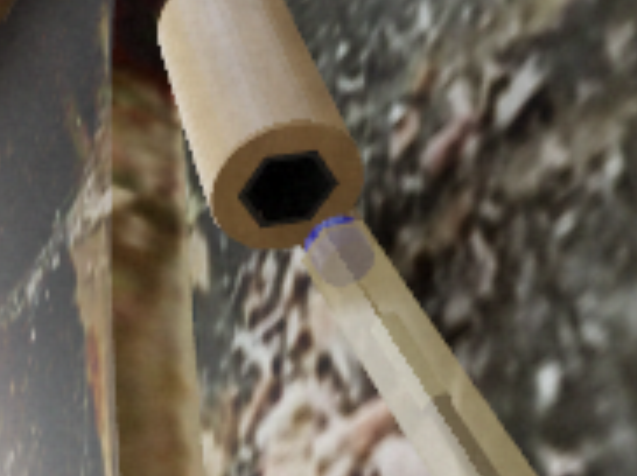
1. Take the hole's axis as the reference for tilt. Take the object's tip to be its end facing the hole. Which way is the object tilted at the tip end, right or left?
Left
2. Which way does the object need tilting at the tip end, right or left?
Right
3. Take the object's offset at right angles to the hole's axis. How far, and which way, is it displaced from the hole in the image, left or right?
2.1 mm right
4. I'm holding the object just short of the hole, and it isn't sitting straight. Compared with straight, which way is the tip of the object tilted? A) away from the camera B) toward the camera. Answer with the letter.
B
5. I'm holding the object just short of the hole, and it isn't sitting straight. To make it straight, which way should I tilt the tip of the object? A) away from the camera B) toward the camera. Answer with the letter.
A
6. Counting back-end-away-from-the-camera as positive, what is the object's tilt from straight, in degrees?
3 degrees
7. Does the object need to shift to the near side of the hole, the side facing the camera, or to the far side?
far
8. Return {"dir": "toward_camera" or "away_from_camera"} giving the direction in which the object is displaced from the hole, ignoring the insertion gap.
{"dir": "toward_camera"}
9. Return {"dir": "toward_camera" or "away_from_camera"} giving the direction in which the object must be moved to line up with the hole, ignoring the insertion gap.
{"dir": "away_from_camera"}
